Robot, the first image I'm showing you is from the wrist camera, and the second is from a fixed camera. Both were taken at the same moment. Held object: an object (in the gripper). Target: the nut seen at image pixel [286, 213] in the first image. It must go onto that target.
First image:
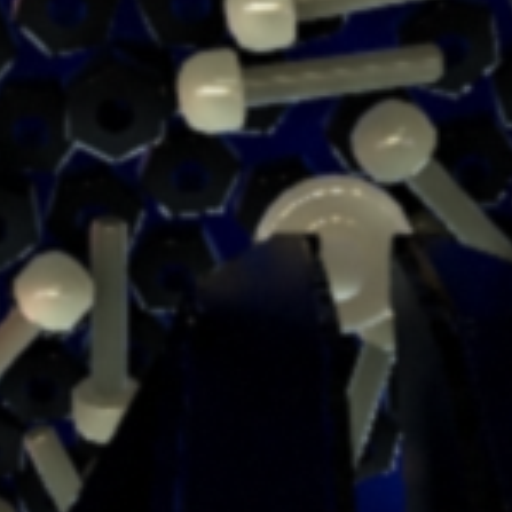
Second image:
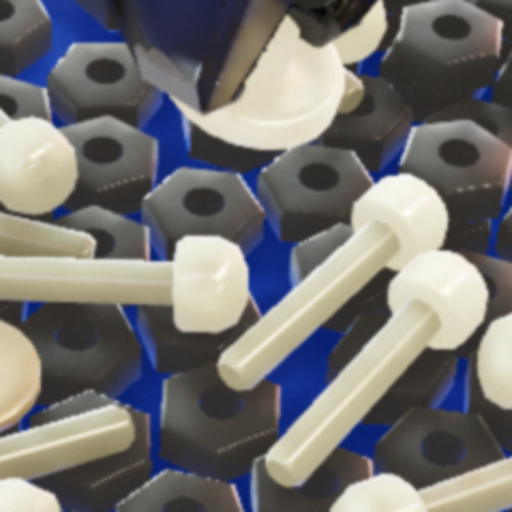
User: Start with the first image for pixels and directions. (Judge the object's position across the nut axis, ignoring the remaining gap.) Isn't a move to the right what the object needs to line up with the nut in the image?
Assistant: No
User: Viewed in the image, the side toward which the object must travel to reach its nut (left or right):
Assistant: Left
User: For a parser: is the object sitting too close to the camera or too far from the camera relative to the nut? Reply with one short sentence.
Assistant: It is too close to the camera.
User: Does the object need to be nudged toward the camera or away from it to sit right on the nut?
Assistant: Away from it
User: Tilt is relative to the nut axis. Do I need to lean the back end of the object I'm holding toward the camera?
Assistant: No.
